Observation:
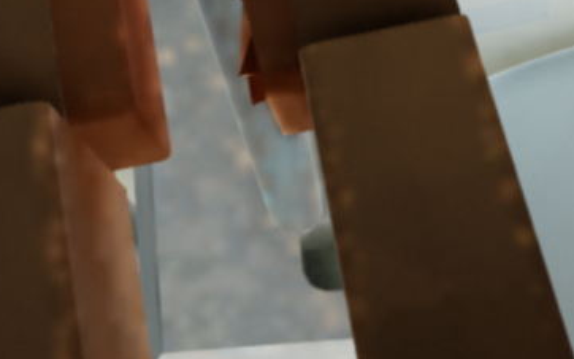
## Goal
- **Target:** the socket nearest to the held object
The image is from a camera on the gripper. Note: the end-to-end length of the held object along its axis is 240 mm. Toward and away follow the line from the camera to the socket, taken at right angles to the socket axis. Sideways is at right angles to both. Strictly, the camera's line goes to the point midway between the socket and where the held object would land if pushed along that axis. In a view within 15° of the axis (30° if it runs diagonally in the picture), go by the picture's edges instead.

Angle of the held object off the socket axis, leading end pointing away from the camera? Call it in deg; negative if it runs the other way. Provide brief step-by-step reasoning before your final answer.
Leading end at (295, 202)
50 mm back along its center line: (271, 121)
If it were straight, that would be at (356, 86)
The difference has a component of 70.4 px toward the camera
At about 8.17 px/mm, that's 70.4 / 8.17 = 8.6 mm
Its rear end leans asin(8.6 / 50) = 10° that way, so its leading end points away from the camera
Final answer: 10
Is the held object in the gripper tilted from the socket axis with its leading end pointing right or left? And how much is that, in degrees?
right, 7 degrees
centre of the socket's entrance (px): (335, 253)
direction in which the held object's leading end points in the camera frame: [0.03, 0.37, 0.93]
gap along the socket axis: 22.2 mm
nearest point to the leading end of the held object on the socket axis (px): (360, 214)
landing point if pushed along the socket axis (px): (274, 243)
